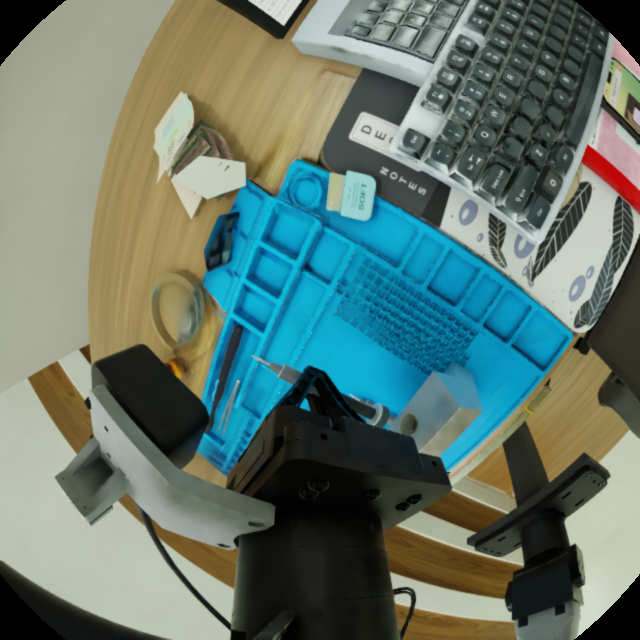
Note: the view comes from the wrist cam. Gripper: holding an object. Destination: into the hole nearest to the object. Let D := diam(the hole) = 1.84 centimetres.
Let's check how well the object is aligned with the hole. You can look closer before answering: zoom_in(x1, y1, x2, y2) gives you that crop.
zoom_in(340, 360, 460, 480)
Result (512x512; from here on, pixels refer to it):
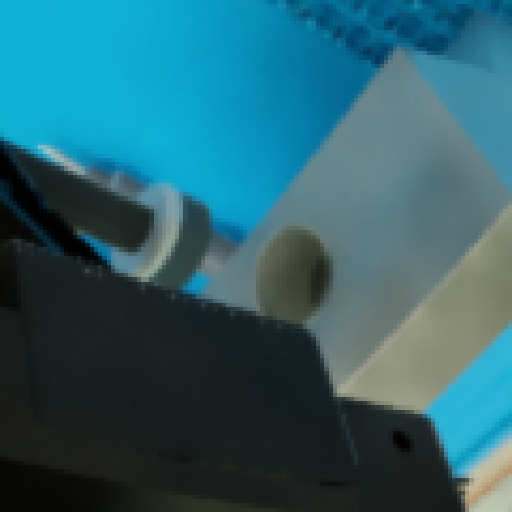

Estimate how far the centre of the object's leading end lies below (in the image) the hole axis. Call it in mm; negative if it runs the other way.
-2.7

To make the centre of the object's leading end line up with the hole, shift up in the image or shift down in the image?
Down

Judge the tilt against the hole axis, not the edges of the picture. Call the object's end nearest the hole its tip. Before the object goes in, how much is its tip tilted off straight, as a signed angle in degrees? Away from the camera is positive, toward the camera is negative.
-10°

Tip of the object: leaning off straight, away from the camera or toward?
Toward

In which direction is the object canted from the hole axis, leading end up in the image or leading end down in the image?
Down

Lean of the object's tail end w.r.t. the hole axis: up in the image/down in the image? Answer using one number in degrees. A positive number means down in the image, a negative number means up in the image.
-14

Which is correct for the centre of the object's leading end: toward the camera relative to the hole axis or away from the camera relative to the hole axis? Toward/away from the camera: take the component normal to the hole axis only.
Toward
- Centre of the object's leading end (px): (183, 249)
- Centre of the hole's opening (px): (290, 278)
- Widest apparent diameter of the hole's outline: 102 px
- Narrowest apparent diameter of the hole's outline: 71 px
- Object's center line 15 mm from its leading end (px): (107, 216)
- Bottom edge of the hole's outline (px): (283, 328)
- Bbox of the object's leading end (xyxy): [152, 201, 215, 298]
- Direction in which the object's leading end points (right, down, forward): [0.87, 0.47, 0.14]
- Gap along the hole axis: 29.3 mm
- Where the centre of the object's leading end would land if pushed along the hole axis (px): (309, 265)
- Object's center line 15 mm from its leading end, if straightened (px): (109, 239)
